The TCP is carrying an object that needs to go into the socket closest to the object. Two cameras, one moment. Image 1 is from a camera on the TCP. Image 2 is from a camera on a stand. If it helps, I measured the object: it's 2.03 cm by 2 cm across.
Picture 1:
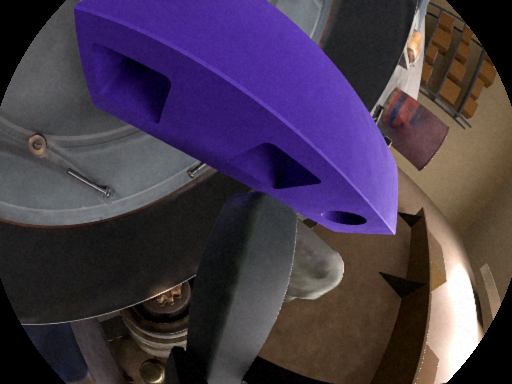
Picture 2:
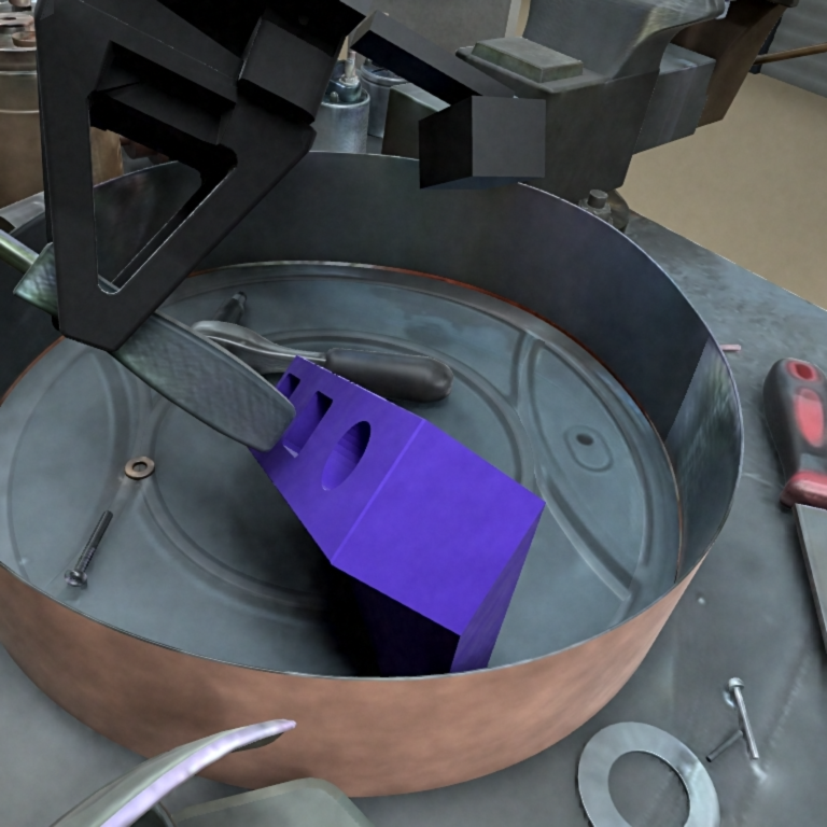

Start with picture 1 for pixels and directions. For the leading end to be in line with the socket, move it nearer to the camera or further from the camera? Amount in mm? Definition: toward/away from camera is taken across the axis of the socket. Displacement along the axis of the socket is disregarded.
6.9 mm nearer
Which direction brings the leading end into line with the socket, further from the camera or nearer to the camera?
Nearer
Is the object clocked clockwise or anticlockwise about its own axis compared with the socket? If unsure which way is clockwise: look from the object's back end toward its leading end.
Clockwise
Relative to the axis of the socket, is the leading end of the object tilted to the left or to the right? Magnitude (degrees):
1 degree left
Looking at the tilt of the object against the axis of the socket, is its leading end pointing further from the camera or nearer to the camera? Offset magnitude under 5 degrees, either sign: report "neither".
neither
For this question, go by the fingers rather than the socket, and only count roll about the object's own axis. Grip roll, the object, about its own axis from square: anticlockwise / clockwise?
Clockwise
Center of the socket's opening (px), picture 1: (272, 171)
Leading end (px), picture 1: (264, 199)
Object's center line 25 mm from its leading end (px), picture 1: (241, 278)
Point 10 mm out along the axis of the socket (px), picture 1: (263, 203)
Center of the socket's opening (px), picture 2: (306, 422)
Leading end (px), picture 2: (281, 429)
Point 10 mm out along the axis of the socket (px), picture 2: (280, 406)
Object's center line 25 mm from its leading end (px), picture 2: (212, 384)
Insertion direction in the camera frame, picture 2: [0.76, 0.52, 0.40]
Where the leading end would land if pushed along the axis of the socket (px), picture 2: (299, 440)
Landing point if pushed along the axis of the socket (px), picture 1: (269, 179)
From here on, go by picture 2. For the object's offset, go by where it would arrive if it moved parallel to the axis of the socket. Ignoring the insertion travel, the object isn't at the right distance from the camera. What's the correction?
Move it farther from the camera.
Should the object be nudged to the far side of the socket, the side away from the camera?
Yes
